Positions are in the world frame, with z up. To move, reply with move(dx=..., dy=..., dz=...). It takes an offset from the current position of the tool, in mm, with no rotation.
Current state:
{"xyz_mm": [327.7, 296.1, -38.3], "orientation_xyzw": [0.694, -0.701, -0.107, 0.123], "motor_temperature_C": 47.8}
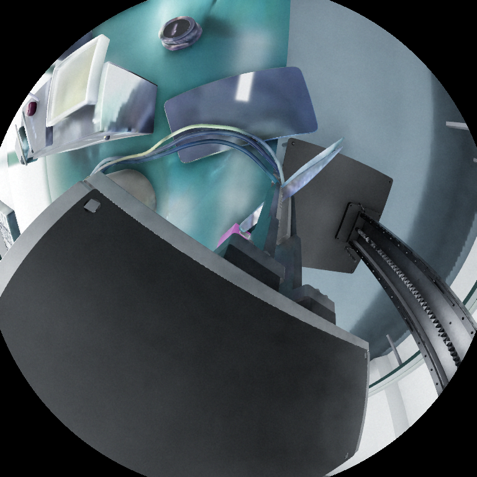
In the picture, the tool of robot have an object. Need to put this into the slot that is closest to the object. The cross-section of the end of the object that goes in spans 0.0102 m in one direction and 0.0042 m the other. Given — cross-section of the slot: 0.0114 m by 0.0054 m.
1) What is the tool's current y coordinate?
296.1
